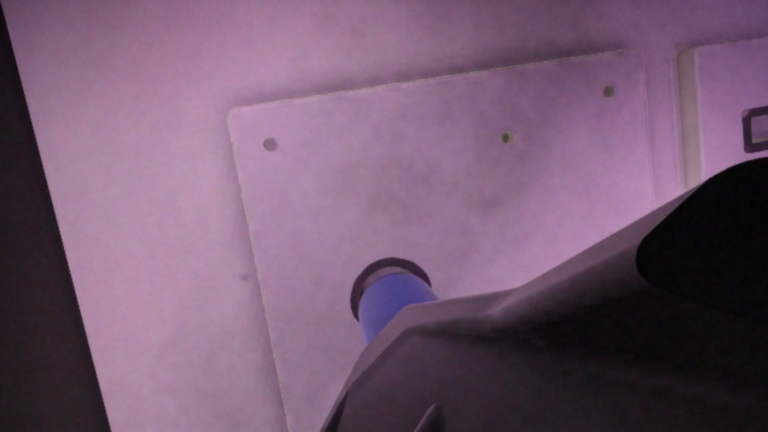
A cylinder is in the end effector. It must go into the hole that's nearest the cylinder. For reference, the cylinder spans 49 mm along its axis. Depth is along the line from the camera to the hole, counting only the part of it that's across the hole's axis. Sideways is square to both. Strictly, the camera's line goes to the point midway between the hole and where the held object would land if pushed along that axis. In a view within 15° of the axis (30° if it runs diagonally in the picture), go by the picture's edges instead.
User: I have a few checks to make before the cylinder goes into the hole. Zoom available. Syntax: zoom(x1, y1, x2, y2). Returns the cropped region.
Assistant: zoom(290, 190, 490, 390)
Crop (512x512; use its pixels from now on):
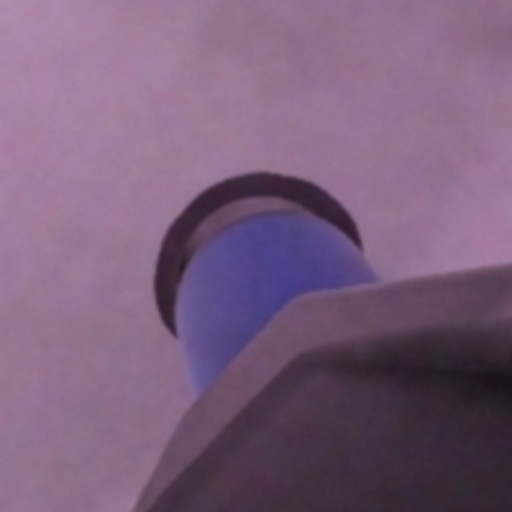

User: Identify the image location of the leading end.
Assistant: (276, 308)

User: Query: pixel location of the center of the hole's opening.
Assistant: (260, 276)

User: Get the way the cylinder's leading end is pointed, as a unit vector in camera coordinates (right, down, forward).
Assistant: [-0.12, -0.12, 0.99]

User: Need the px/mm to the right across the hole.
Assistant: 9.6

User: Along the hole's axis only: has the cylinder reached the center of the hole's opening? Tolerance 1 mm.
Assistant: no

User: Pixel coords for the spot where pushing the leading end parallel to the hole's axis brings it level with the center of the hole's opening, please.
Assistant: (225, 208)

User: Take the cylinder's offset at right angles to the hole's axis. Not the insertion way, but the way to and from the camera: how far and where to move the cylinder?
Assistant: 8.3 mm farther from the camera

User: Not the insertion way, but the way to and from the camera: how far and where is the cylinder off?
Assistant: 8.3 mm too close to the camera
